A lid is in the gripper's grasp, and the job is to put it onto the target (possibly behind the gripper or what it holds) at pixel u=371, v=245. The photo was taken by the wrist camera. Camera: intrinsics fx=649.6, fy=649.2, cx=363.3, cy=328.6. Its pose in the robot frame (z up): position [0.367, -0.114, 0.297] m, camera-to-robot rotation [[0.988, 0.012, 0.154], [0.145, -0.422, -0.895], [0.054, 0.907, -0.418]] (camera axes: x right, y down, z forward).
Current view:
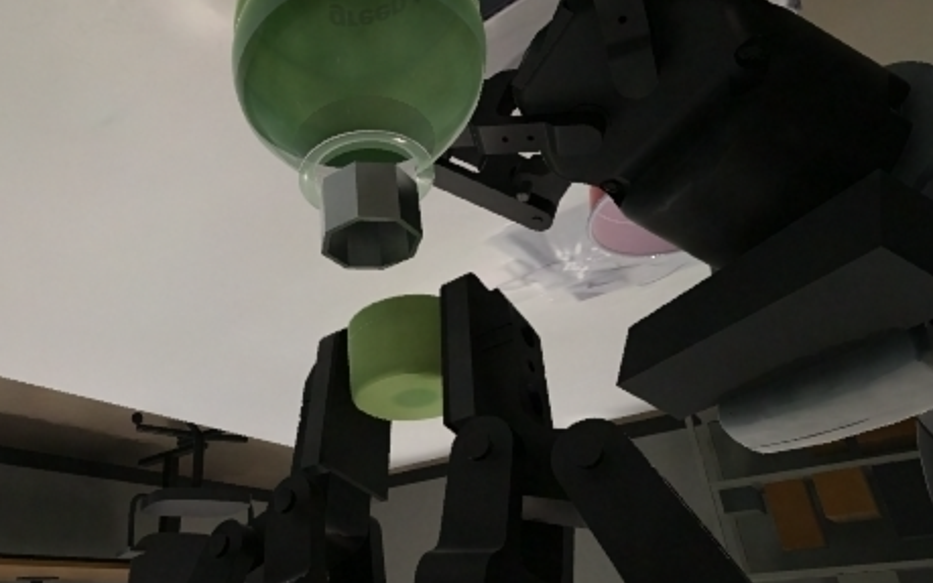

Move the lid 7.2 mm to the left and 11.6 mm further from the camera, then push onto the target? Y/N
No. That move goes the wrong way. Swing the lid's tail end 5° further from the camera, pivoting on its leading end. Shift the lid 7.2 mm to the left and 11.6 mm nearer to the camera. Then slide it straight on.
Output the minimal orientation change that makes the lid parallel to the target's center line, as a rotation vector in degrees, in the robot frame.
[5, 1, 0]
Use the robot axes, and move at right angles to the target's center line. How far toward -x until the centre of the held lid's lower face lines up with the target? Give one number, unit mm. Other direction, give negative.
9.6
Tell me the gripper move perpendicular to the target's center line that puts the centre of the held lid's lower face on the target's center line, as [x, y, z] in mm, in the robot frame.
[-9.6, 9.8, 0.0]
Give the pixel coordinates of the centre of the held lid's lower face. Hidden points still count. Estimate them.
(409, 328)
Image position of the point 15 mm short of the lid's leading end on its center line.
(414, 386)
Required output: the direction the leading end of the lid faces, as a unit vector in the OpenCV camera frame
[-0.04, -0.86, 0.50]
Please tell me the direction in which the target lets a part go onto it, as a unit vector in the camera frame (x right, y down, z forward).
[-0.05, -0.91, 0.42]
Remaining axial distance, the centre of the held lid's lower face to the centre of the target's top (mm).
16.3 mm
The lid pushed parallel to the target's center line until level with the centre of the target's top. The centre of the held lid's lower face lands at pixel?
(403, 267)
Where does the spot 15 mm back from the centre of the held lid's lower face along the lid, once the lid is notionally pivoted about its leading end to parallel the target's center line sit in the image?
(415, 388)
